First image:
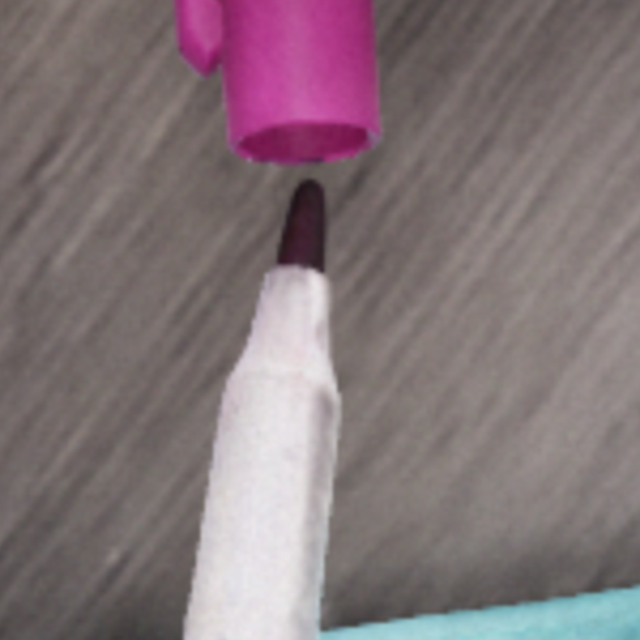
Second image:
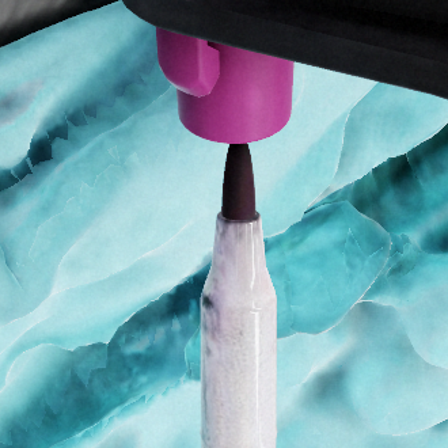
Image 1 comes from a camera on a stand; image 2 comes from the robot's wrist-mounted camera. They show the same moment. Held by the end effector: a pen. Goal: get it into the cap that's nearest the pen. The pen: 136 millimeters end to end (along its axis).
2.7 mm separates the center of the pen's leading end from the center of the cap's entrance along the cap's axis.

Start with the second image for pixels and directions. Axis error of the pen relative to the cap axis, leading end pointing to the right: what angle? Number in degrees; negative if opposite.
0
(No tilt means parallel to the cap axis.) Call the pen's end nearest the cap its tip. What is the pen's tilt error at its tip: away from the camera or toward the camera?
The tip is off by 16° away from the camera.
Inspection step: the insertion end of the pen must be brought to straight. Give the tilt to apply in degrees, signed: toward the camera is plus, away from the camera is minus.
16°
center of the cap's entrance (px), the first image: [305, 144]
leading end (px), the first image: [311, 180]
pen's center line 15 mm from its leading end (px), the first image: [284, 381]
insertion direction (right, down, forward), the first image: [-0.08, -1.00, 0.05]
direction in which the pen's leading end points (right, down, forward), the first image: [0.11, -0.96, 0.25]
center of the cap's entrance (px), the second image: [234, 113]
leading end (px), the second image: [238, 139]
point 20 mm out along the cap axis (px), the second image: [235, 281]
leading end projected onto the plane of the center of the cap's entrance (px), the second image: [238, 114]
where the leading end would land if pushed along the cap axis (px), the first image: [308, 142]
